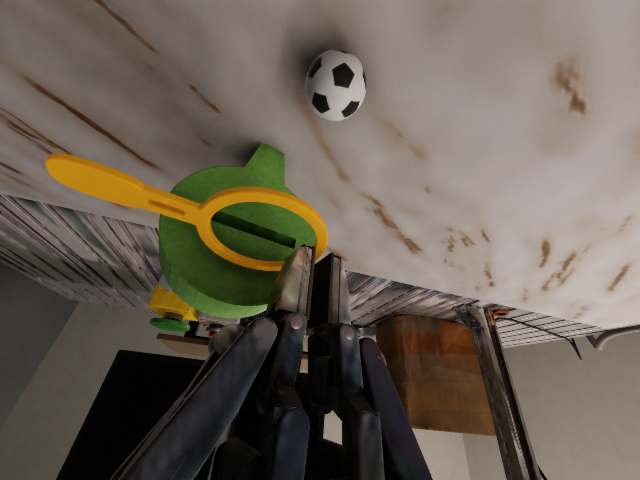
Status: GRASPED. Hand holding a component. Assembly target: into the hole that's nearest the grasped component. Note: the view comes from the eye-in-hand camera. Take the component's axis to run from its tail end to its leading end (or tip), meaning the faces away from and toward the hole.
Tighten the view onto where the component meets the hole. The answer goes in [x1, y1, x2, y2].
[130, 90, 380, 340]
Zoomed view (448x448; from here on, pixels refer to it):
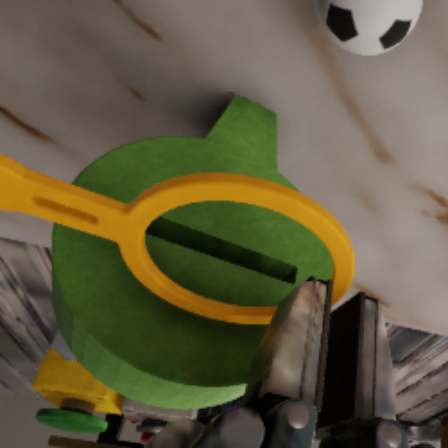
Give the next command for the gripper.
Tilt the component's tail end 5 deg down in the image, pivoting on its leading end. Shift the component 26 mm up in the image. Then guide it straight in.
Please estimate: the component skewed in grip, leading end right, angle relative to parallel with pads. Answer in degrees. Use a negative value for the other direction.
0
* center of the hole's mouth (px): (216, 247)
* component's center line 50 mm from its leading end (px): (268, 222)
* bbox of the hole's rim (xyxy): [118, 204, 297, 285]
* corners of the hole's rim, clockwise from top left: (127, 204), (297, 266), (294, 285), (118, 224)
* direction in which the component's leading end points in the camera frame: [-0.50, 0.50, 0.71]
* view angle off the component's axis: 30 deg
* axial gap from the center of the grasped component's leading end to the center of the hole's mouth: 3 mm
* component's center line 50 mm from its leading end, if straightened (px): (264, 237)
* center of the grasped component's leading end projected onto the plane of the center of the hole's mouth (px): (205, 316)
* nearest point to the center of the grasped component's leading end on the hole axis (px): (218, 243)
